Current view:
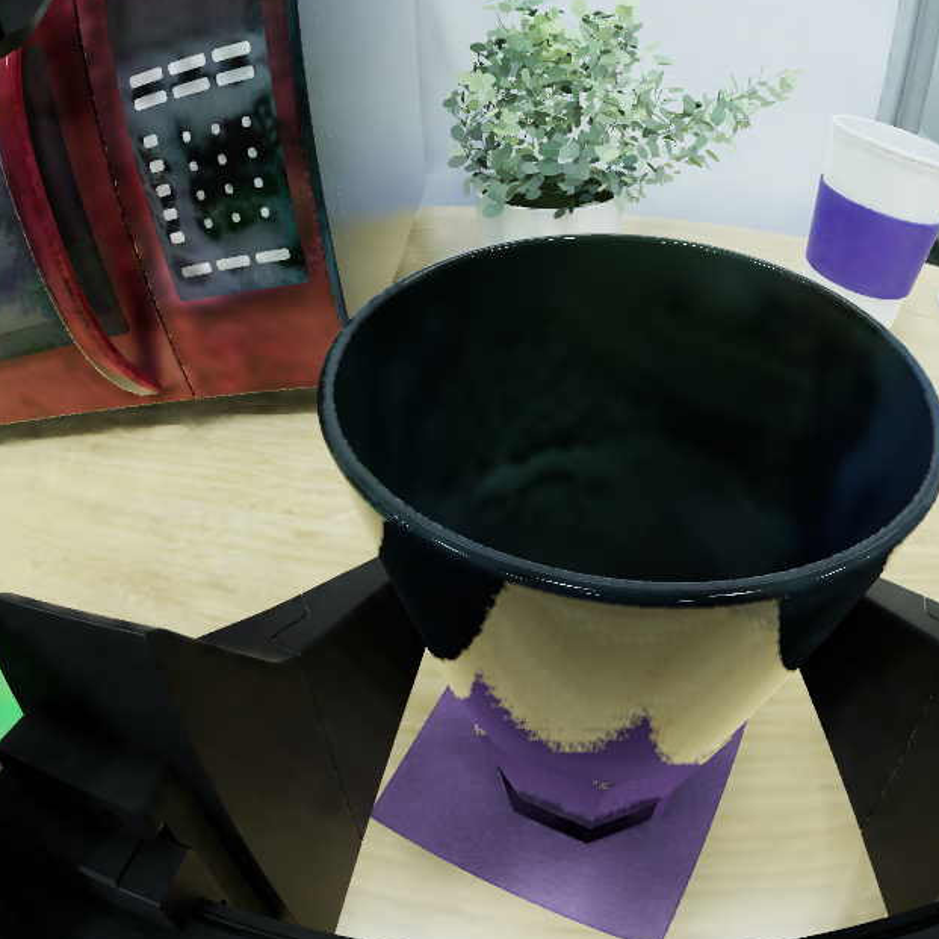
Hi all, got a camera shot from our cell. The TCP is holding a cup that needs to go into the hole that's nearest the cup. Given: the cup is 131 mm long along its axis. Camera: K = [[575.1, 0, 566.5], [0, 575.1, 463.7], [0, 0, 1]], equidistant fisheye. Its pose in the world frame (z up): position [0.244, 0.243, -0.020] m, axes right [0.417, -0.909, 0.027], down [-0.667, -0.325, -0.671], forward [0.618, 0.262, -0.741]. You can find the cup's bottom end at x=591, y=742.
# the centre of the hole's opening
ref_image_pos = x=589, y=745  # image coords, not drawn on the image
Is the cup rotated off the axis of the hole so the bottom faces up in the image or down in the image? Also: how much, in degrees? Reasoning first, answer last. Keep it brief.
Bottom at x=591, y=742
50 mm back along its center line: x=603, y=665
If it were straight, that would be at x=606, y=686
The difference has a component of 21.6 px up in the image
At about 4.18 px/mm, that's 21.6 / 4.18 = 5.2 mm
Its rear end leans asin(5.2 / 50) = 6° that way, so its bottom points down in the image
Answer: down, 6°
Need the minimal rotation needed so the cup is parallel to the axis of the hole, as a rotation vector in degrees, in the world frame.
[3, -5, 0]
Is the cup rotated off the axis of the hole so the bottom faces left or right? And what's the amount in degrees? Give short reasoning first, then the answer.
Bottom at x=591, y=742
50 mm back along its center line: x=603, y=665
If it were straight, that would be at x=606, y=686
The difference has a component of 2.0 px left
At about 4.56 px/mm, that's 2.0 / 4.56 = 0.4 mm
Its rear end leans asin(0.4 / 50) = 0° that way
Answer: 0°
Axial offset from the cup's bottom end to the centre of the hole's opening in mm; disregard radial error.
Hard to tell when looking along the axis: roughly 0 to 6 mm. A look from the side would settle it.
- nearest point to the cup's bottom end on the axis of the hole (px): x=590, y=742
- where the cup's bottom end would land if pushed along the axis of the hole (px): x=590, y=745
